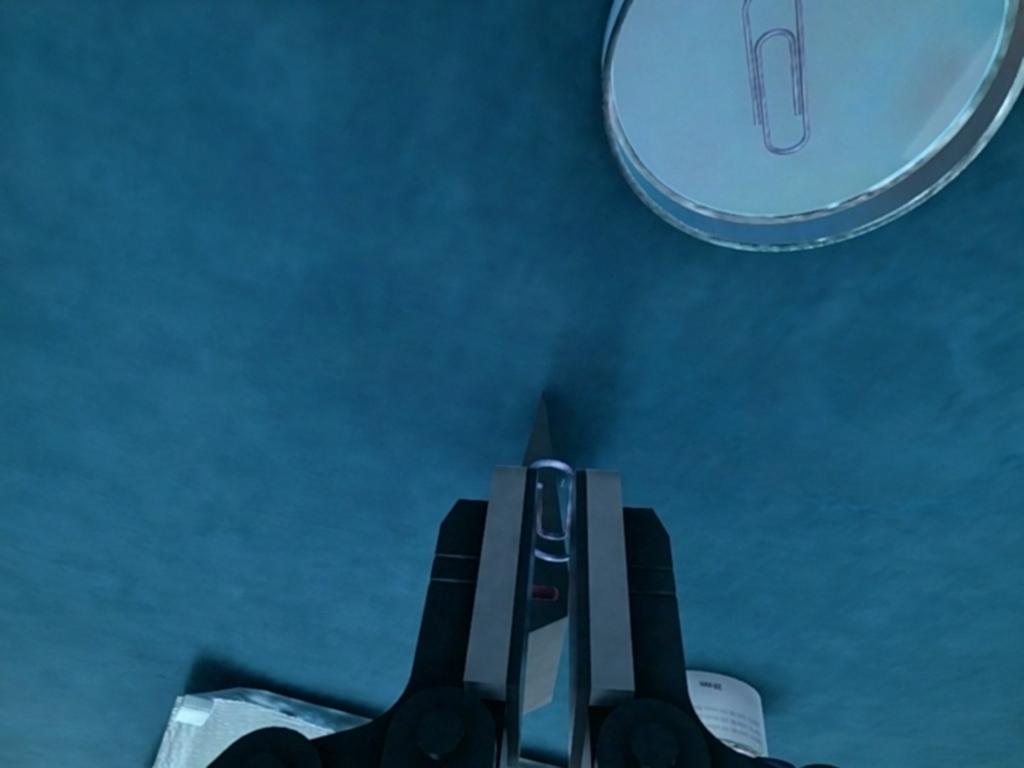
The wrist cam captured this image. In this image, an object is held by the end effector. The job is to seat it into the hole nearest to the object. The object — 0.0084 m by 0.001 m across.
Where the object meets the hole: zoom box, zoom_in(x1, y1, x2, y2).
zoom_in(460, 430, 660, 630)
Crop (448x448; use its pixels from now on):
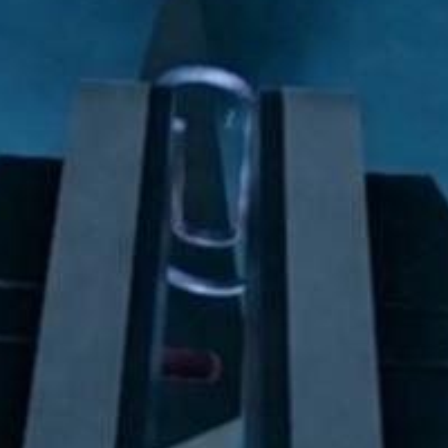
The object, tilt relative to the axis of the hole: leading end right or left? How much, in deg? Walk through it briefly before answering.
Leading end at (204, 289)
20 mm back along its center line: (210, 145)
If it were straight, that would be at (226, 145)
The difference has a component of 15.2 px left
At about 14.14 px/mm, that's 15.2 / 14.14 = 1.1 mm
Its back end leans asin(1.1 / 20) = 3° that way, so its leading end points right
Final answer: Right, 3 degrees
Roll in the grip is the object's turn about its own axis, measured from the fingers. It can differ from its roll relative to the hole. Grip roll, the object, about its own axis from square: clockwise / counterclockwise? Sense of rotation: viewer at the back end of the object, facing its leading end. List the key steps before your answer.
Across its leading end, its midline runs from (163, 283) to (245, 296)
Square in the fingers, that would run from (163, 287) to (245, 292)
So it's rolled about 7° clockwise
Final answer: Clockwise
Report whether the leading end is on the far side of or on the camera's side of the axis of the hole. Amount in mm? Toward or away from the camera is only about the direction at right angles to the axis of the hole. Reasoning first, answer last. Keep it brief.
Leading end at (204, 289), hole at (154, 361)
Gap along the axis ≈ 11.1 mm
Pushed straight in, it lands at (194, 357)
Its miss has a component of 10.0 px away from the camera
Scale that way ≈ 10.86 px/mm
Offset = 10.0 / 10.86 = 0.9 mm
Final answer: Far side, 0.9 mm
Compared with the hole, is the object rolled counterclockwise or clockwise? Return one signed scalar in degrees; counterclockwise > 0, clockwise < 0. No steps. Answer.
-7
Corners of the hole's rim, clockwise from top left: (97, 343), (214, 354), (212, 380), (95, 369)
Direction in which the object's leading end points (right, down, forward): [0.01, 0.68, 0.73]
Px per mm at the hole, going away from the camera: 10.9
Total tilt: 3 degrees
